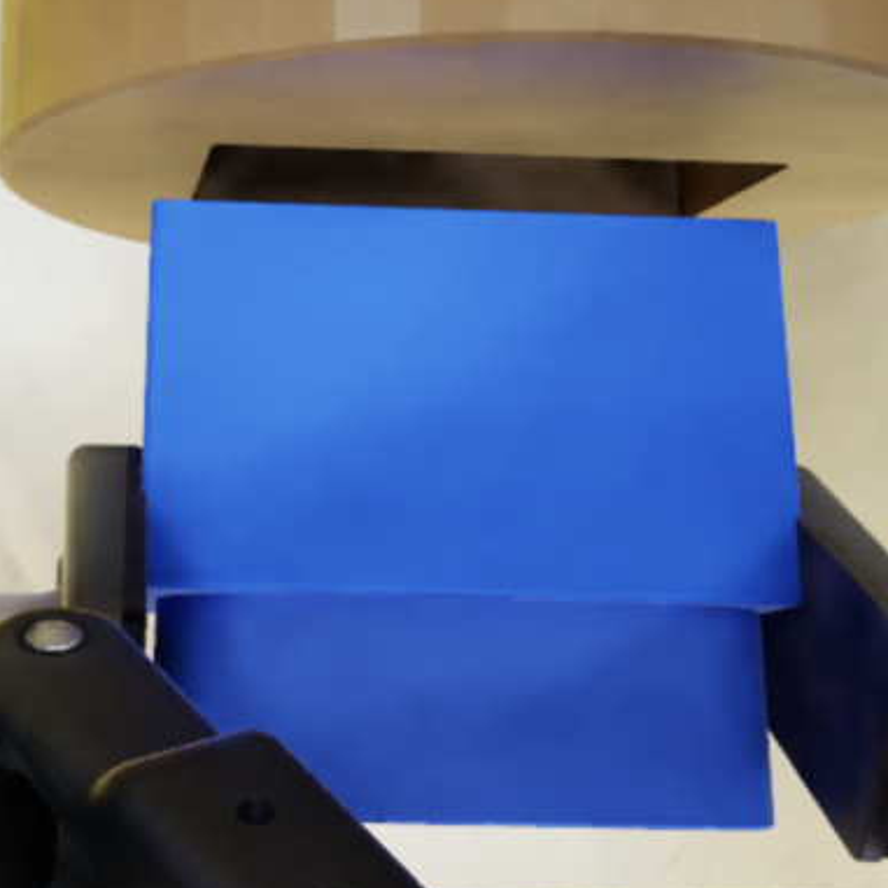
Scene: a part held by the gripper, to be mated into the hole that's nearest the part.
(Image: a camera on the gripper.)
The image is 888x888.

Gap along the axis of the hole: 10 mm
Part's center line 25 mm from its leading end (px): [444, 482]
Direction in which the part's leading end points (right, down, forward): [0.02, -0.96, 0.29]
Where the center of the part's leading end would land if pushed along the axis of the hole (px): [439, 164]

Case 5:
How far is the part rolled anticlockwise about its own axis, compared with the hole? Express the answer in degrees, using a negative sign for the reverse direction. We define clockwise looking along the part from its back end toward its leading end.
+3

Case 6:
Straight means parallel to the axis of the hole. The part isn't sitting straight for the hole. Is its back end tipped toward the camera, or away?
Toward
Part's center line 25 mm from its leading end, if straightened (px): [443, 485]

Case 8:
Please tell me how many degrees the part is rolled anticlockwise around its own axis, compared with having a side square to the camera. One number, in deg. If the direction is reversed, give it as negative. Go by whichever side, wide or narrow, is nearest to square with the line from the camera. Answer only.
-10
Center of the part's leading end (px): [440, 254]
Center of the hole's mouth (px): [470, 187]

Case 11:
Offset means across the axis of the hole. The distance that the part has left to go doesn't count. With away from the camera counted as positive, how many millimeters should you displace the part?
12 mm

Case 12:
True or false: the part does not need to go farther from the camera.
False
